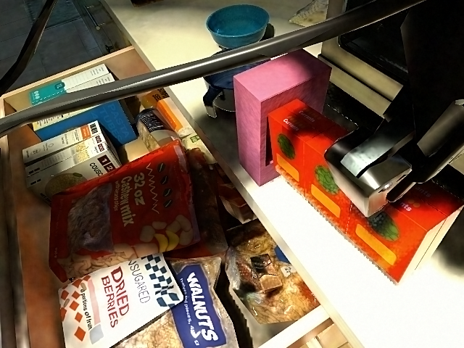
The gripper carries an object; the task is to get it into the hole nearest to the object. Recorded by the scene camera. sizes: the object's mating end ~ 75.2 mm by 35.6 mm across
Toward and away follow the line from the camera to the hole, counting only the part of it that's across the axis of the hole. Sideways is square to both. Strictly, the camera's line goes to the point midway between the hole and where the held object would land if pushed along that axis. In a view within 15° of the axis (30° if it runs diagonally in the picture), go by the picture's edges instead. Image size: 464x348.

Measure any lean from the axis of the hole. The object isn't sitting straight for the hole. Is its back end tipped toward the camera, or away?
Toward
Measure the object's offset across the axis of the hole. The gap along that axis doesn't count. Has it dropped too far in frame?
No
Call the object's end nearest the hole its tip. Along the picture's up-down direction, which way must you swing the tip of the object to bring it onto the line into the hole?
Upward
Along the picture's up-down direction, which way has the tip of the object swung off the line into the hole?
Downward
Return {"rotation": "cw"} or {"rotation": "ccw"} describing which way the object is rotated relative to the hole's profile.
{"rotation": "ccw"}
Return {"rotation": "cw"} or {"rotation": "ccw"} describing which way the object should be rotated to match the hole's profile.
{"rotation": "cw"}
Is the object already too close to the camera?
Yes
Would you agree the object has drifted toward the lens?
Yes
